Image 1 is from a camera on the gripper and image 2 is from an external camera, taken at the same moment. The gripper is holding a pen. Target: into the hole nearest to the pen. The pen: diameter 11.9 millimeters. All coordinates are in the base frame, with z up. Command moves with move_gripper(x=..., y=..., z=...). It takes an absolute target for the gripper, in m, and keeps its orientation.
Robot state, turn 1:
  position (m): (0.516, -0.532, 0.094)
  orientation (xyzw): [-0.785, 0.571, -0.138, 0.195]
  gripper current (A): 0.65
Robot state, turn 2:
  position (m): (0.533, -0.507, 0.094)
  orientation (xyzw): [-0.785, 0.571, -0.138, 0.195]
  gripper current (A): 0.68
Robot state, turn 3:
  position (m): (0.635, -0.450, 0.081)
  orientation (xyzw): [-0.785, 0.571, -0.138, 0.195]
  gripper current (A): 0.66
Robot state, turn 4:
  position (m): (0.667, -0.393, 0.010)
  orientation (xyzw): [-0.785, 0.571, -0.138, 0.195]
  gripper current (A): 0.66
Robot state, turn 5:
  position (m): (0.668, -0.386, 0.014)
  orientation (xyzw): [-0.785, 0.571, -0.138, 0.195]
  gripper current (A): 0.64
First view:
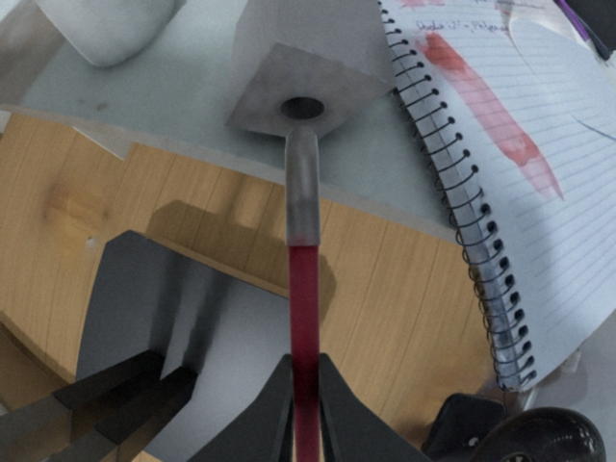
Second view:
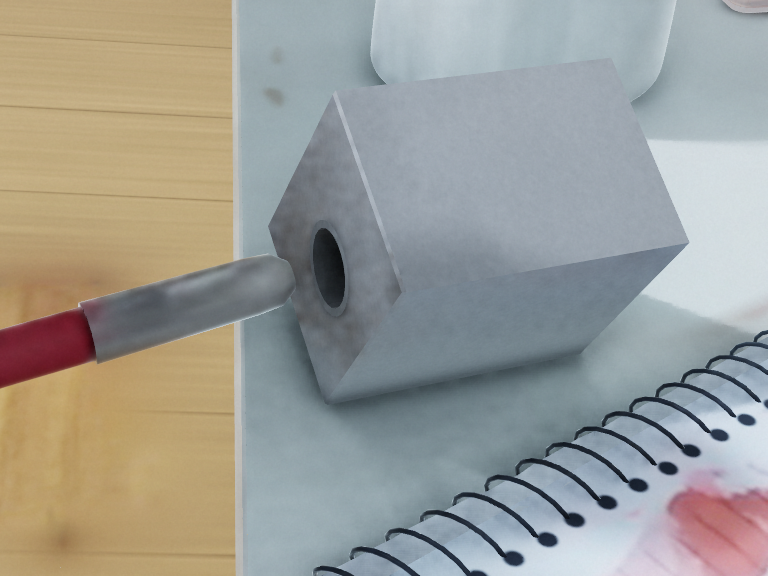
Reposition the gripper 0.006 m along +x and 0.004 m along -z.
move_gripper(x=0.674, y=-0.386, z=0.010)

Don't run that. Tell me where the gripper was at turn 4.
(0.667, -0.393, 0.010)

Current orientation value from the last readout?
[-0.785, 0.571, -0.138, 0.195]
